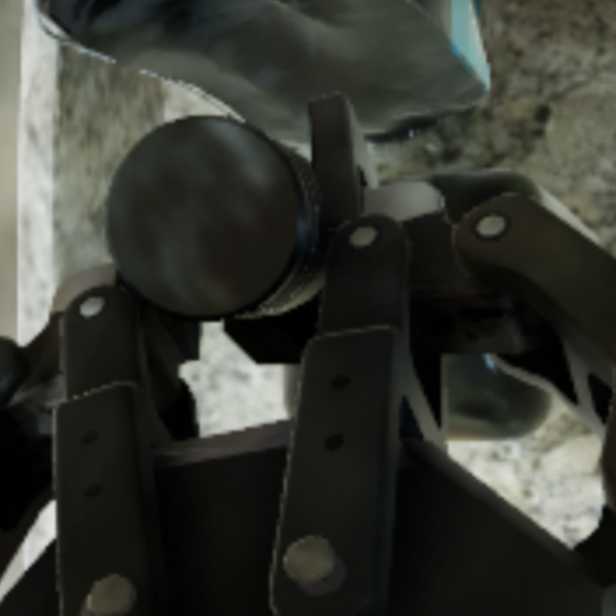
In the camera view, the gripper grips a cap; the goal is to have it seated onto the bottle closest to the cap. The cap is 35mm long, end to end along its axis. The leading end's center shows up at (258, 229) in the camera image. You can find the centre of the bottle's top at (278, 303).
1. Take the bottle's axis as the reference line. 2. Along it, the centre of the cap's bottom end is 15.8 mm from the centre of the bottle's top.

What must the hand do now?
Swing the cap's tail end 10.3° away from the camera, pivoting on its leading end. Shift the cap 13 mm down in the image. Then guide it straight on.

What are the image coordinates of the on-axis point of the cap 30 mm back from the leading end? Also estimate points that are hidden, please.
(211, 218)

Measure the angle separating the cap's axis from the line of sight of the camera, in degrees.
13.8°

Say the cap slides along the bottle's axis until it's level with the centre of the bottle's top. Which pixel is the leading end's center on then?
(291, 236)
